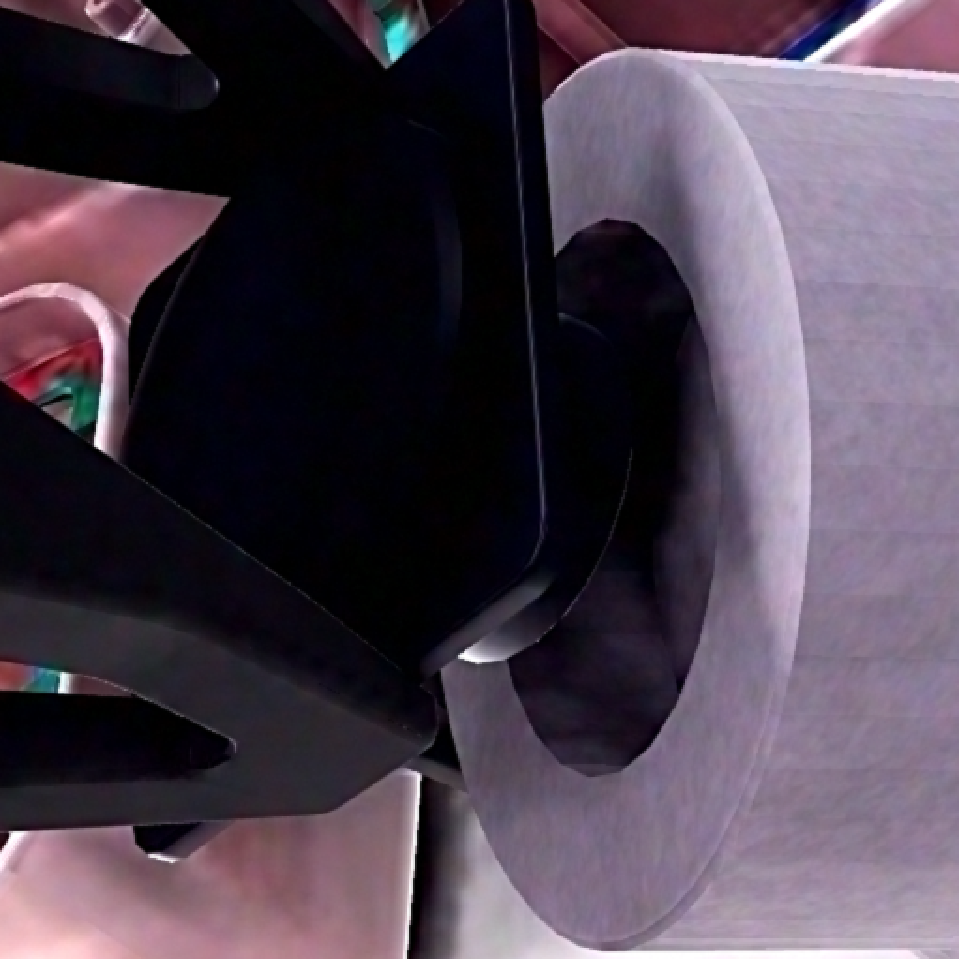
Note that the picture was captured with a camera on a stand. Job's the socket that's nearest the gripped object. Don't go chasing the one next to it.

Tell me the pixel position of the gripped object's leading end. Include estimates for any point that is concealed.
[529, 492]

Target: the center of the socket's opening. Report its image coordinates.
[598, 497]

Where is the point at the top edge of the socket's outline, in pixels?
[608, 217]

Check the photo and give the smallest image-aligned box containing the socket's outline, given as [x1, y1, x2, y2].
[489, 218, 720, 777]

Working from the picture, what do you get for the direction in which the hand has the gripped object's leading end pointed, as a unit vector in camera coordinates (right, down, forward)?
[0.80, 0.30, 0.52]

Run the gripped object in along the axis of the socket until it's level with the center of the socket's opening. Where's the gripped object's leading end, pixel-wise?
[596, 495]

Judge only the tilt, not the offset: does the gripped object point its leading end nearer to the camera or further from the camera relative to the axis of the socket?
Further

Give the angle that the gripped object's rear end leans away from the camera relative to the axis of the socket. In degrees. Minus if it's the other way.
-10

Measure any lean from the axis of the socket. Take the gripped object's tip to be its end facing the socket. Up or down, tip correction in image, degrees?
Up 15°

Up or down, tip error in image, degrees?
Down 15°

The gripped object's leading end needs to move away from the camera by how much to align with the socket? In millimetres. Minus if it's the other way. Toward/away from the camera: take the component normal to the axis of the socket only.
-0.3
